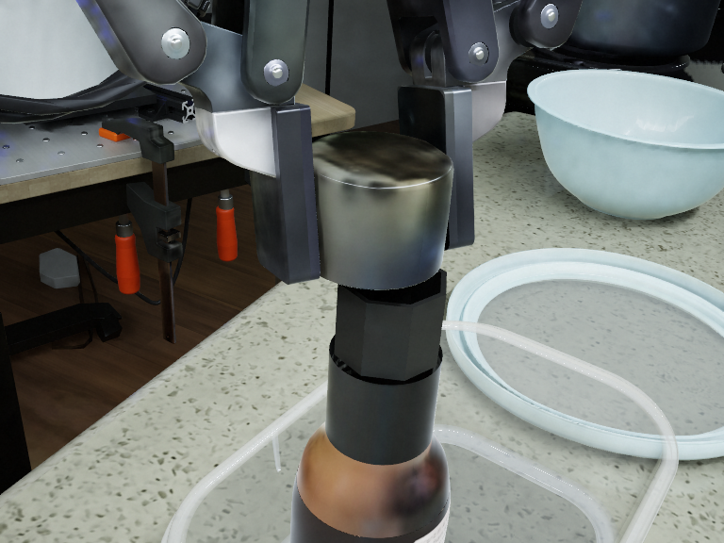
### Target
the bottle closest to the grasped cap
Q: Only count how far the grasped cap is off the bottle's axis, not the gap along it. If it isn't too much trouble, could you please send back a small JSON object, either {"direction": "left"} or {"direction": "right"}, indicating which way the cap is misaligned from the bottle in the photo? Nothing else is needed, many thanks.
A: {"direction": "left"}
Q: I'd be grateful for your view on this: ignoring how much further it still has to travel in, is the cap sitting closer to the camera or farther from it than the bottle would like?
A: closer
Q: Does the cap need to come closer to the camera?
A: No.
